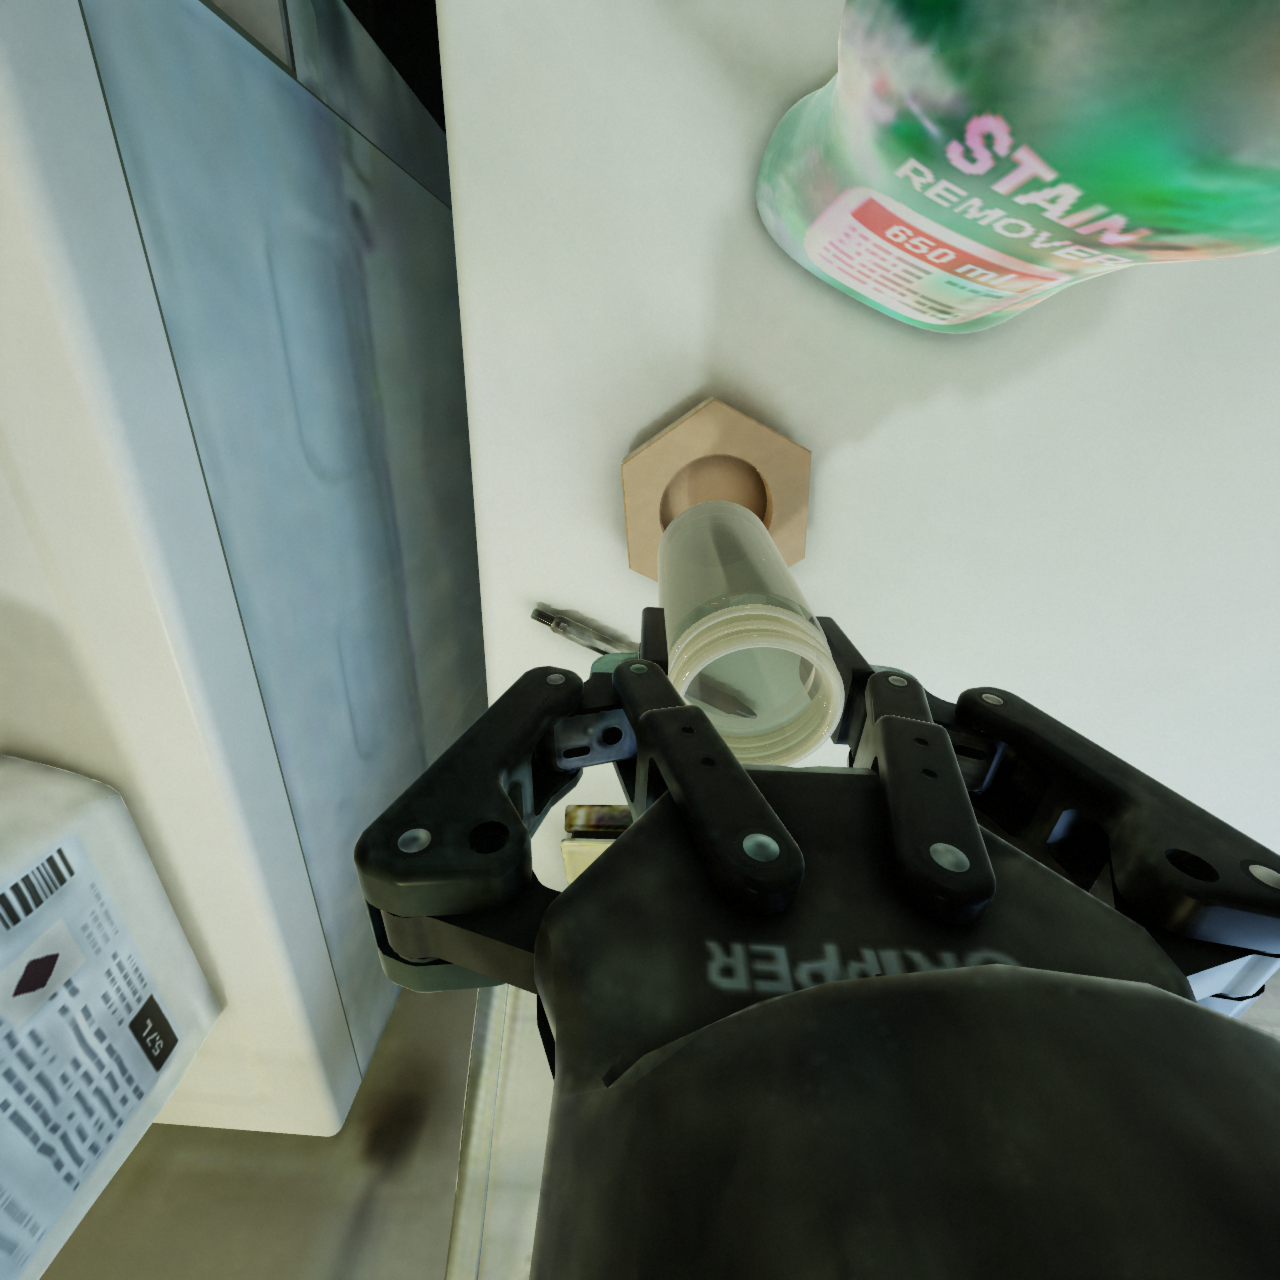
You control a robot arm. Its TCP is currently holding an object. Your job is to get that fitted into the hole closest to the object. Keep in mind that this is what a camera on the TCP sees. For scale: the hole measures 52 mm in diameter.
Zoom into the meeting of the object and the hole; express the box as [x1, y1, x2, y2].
[460, 260, 910, 710]
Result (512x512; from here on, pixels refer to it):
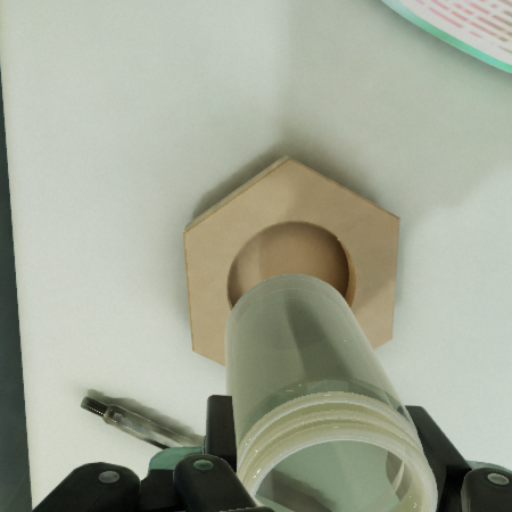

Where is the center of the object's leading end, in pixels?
(288, 334)

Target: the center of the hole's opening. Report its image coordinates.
(291, 288)

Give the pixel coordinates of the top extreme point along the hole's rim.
(295, 220)

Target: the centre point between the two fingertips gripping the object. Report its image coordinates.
(311, 429)

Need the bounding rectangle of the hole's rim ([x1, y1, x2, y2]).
[226, 220, 355, 349]

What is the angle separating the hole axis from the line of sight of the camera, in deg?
14°

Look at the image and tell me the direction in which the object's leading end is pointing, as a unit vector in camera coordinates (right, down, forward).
[0.02, -0.50, 0.86]

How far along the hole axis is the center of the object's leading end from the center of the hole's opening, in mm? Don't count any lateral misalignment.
Hard to tell when looking along the axis: about 13 to 40 mm. A side view would settle it.

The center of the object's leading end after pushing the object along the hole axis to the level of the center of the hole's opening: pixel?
(281, 314)

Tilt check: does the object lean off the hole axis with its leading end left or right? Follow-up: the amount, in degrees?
left, 1°

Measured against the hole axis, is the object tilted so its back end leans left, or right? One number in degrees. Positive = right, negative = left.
+1

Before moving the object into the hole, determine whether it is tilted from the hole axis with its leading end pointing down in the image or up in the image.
up

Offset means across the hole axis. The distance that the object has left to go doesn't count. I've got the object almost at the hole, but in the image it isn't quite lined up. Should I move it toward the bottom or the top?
top

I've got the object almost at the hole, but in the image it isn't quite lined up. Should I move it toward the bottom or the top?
top
